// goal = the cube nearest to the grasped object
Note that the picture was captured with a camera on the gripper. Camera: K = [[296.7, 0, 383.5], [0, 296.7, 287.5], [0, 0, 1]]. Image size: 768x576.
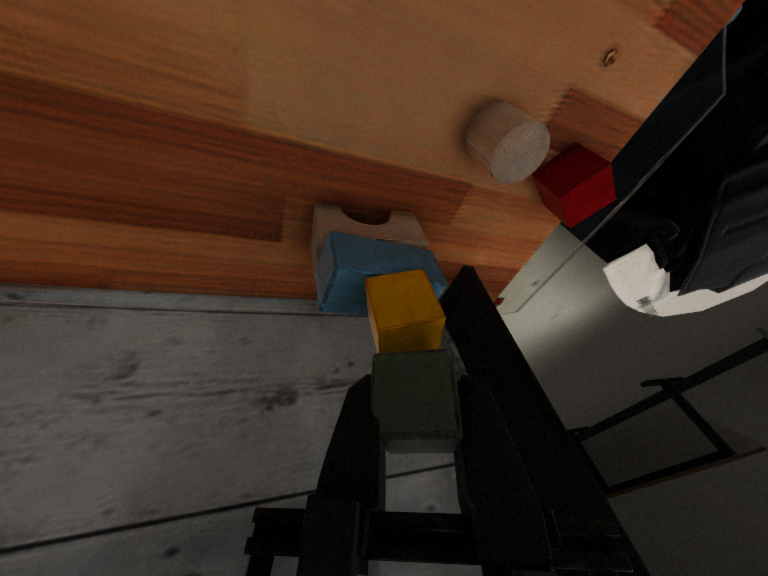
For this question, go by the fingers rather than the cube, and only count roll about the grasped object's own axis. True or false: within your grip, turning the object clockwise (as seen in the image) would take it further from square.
False

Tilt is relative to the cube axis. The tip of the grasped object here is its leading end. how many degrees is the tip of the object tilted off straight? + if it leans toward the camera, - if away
+2°

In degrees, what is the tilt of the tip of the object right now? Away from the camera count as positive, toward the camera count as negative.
-2°

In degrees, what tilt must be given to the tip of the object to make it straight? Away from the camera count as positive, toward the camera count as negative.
+2°

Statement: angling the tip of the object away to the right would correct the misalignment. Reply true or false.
false

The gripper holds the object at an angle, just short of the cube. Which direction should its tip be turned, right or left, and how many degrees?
Left, 15 degrees

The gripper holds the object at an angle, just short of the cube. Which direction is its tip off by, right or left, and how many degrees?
Right, 15 degrees

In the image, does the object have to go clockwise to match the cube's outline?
Yes.

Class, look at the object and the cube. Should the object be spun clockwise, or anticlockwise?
clockwise

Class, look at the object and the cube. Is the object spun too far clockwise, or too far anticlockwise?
anticlockwise

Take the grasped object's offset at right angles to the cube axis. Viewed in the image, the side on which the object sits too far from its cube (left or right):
Left

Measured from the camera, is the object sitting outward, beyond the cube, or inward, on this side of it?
Inward

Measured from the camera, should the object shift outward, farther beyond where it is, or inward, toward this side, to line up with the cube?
Outward

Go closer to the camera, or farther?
Farther.
